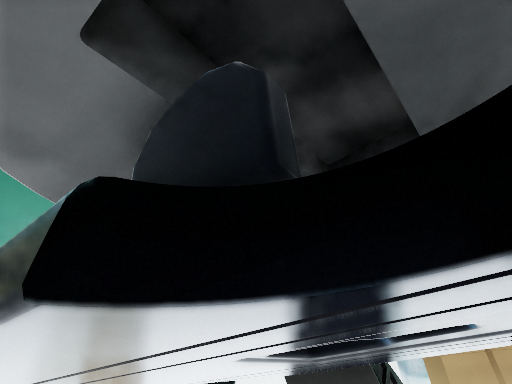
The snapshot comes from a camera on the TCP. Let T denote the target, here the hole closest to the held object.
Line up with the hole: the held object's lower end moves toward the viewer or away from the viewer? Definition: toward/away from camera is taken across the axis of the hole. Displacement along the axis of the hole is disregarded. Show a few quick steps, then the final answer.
Leading end at (315, 183), hole at (319, 131)
Gap along the axis ≈ 2.5 mm
Pushed straight in, it lands at (313, 173)
Its miss has a component of 39.1 px away from the viewer
Scale that way ≈ 3.34 px/mm
Offset = 39.1 / 3.34 = 11.7 mm
Answer: toward
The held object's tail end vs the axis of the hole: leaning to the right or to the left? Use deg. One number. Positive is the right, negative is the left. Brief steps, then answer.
Leading end at (315, 183)
20 mm back along its center line: (339, 286)
If it were straight, that would be at (338, 287)
The difference has a component of 1.3 px to the right
At about 6.42 px/mm, that's 1.3 / 6.42 = 0.2 mm
Its tail end leans asin(0.2 / 20) = 1° that way, so its leading end points to the left
Answer: 1
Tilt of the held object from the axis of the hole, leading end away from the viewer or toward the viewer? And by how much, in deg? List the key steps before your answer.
If it were straight, the held object would be seen about 58° from end-on
It's seen about 57° from end-on
Its tail end leans 58 - 57 = 1° toward the viewer, so its leading end points away from the viewer
Answer: 1° away
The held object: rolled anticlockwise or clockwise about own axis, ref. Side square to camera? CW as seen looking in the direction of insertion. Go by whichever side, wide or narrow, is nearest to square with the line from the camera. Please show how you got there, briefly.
Across its leading end, its midline runs from (294, 193) to (337, 172)
Square to the camera, that would run from (291, 189) to (340, 177)
So it's rolled about 23° anticlockwise
Answer: anticlockwise
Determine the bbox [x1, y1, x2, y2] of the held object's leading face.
[165, 58, 393, 238]
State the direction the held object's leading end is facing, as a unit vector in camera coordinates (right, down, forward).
[-0.08, -0.83, 0.55]
